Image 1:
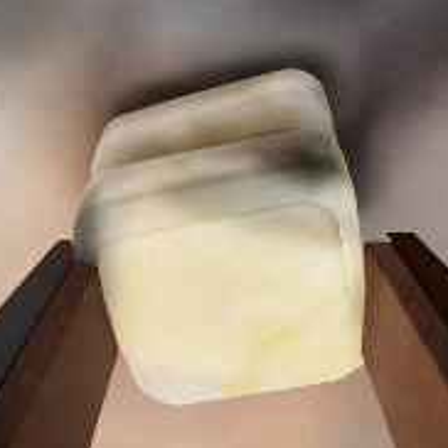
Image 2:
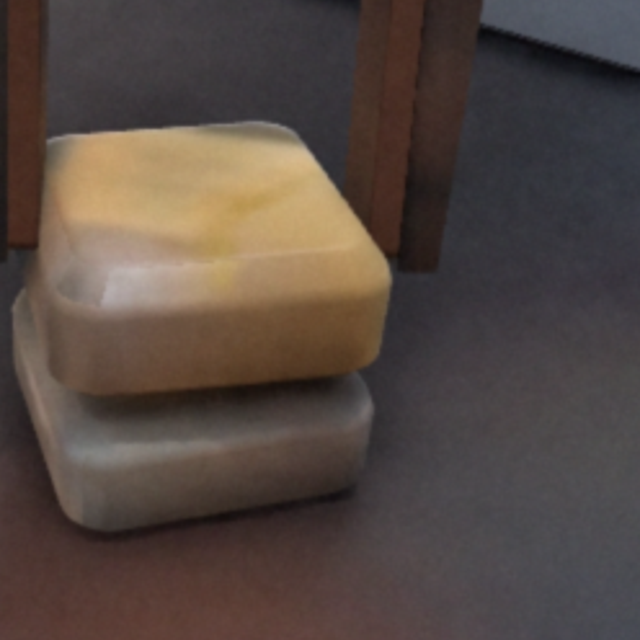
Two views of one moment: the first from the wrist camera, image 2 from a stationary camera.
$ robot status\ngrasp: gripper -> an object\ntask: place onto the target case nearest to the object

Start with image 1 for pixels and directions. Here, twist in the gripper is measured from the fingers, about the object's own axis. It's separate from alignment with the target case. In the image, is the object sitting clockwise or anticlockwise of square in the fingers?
anticlockwise
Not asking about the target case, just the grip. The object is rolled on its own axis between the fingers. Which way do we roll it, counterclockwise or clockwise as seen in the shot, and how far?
Clockwise, 12°
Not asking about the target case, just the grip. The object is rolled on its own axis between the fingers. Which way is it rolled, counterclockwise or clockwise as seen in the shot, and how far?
Counterclockwise, 12°
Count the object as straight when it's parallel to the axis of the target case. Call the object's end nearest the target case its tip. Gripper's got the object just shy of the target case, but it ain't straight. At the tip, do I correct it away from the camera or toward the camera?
Toward
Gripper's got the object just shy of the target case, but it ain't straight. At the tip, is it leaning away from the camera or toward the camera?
Away
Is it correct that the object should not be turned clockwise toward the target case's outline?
Yes
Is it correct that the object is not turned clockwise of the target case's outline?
No
